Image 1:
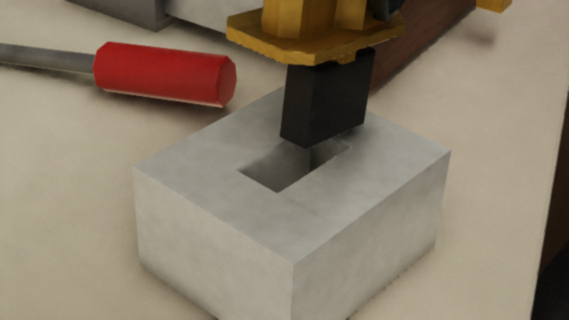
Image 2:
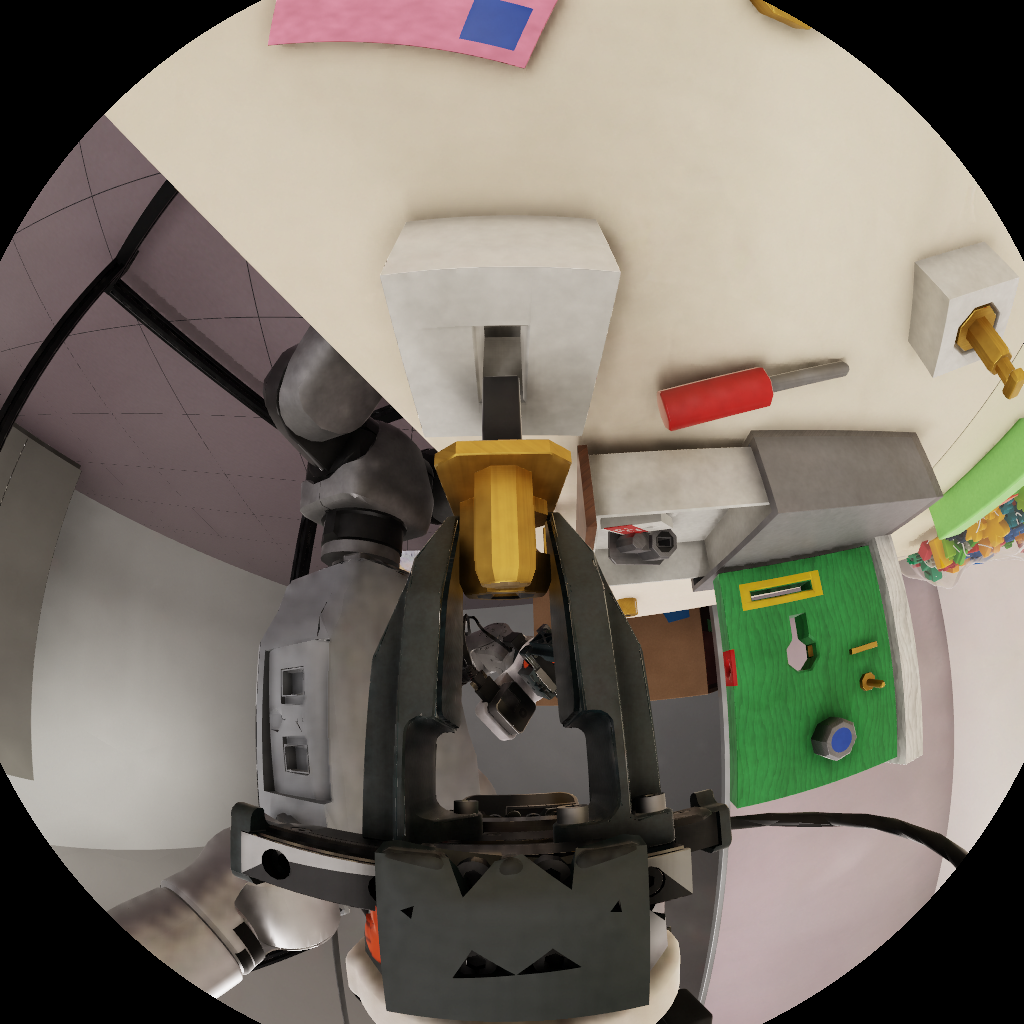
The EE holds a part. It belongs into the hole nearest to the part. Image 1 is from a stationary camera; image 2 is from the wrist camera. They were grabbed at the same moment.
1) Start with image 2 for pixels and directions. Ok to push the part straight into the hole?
Not yet. Swing the part's rear end 7 deg closer to the camera, pivoting on its leading end. Shift the part 10.3 mm closer to the camera. Then guide it straight in.
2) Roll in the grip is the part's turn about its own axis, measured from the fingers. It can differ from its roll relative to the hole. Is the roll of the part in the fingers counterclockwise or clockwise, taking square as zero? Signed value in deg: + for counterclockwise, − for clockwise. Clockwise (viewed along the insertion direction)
-1
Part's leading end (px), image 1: (322, 131)
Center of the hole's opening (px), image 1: (295, 157)
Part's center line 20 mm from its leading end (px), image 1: (331, 63)
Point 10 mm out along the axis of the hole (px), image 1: (297, 125)
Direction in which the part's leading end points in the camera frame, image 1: [-0.10, 0.87, 0.48]
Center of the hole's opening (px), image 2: (501, 367)
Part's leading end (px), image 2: (501, 400)
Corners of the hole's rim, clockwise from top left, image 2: (473, 327), (528, 326), (525, 402), (480, 402)
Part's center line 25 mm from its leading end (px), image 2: (502, 477)
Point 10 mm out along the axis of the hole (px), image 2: (501, 393)
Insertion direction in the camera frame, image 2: [-0.01, -0.90, 0.43]
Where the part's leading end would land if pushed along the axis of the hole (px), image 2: (501, 392)
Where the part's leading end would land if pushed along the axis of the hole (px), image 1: (321, 142)
